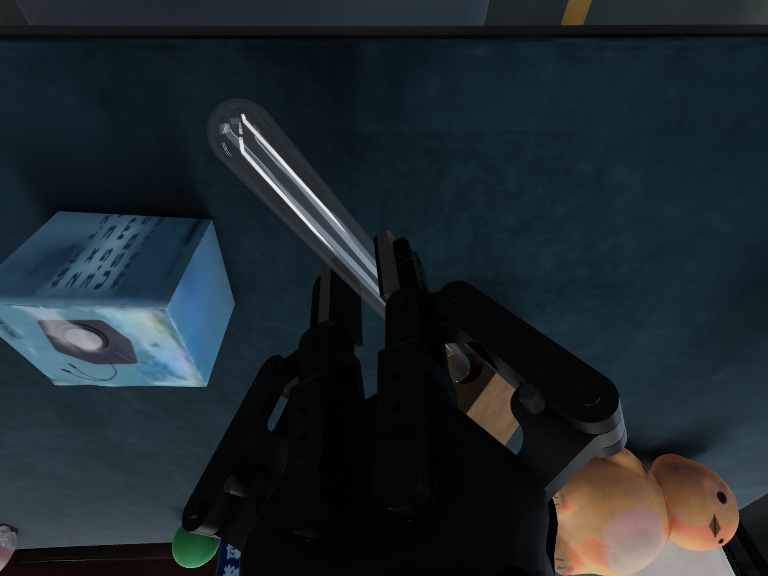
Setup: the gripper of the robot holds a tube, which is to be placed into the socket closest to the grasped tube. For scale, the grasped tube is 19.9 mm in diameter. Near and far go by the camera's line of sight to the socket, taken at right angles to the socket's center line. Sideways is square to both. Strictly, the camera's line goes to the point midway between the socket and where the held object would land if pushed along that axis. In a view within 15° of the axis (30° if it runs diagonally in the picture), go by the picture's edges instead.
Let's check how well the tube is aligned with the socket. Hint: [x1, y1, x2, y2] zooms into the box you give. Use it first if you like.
[420, 330, 520, 430]
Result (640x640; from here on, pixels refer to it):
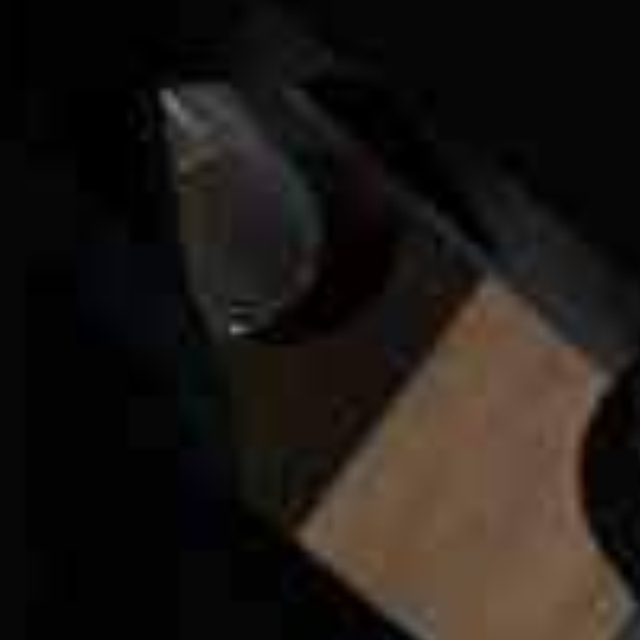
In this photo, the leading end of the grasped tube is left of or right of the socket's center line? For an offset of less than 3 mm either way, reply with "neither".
left
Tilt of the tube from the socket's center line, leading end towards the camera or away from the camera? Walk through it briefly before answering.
If it were straight, the tube would be seen about 39° from end-on
It's seen about 28° from end-on
Its rear end leans 39 - 28 = 11° towards the camera, so its leading end points away from the camera
Final answer: away
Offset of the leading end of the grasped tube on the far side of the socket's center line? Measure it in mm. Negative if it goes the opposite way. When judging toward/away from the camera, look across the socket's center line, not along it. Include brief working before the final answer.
Leading end at (226, 242), socket at (298, 244)
Gap along the axis ≈ 14.2 mm
Pushed straight in, it lands at (284, 308)
Its miss has a component of 40.1 px towards the camera
Scale that way ≈ 7.89 px/mm
Offset = 40.1 / 7.89 = 5.1 mm
Final answer: -5.1
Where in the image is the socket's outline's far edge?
(240, 178)
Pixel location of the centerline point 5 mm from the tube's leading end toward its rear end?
(210, 224)
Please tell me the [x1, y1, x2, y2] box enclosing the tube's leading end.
[134, 150, 322, 338]
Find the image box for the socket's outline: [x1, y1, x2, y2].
[198, 148, 403, 345]
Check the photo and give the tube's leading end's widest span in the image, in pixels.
197
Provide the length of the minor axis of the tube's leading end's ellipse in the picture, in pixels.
178
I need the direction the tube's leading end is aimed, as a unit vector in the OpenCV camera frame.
[0.46, 0.51, 0.73]
